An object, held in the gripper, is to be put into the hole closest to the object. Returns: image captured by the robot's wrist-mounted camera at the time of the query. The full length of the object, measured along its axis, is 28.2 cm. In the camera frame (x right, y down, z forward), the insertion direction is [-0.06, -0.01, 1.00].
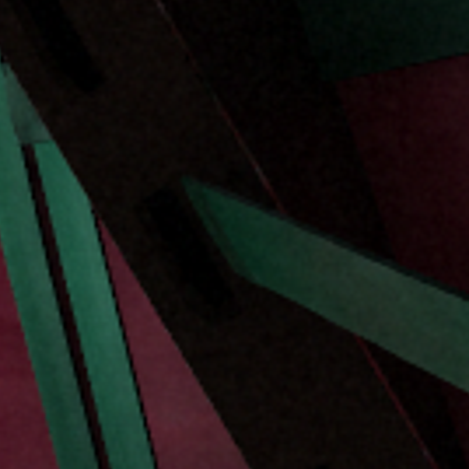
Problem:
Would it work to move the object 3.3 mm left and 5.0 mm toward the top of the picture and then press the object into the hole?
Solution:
Not yet. That move goes the wrong way. Swing the object's back end 14° left and 2° toward the top of the picture, pivoting on its leading end. Move the object 3.3 mm left and 5.0 mm toward the bottom of the picture. Then slide it straight in.
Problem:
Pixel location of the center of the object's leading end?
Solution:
(209, 225)
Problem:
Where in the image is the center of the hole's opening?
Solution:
(186, 260)
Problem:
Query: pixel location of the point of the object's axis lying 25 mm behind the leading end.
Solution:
(254, 246)
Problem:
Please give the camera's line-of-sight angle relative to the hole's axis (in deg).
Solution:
5
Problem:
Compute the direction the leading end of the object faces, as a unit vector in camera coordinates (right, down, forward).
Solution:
[-0.29, -0.05, 0.96]
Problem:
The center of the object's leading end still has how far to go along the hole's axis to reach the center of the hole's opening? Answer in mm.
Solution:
Unclear when looking along the axis: probably 0 to 27 mm. A look from the side would help.
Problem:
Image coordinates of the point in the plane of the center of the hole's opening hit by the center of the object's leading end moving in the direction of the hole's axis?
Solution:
(209, 224)
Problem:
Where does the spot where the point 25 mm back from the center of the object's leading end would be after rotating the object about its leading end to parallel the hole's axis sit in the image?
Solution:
(207, 239)
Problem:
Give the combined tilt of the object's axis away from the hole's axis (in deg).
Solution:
14
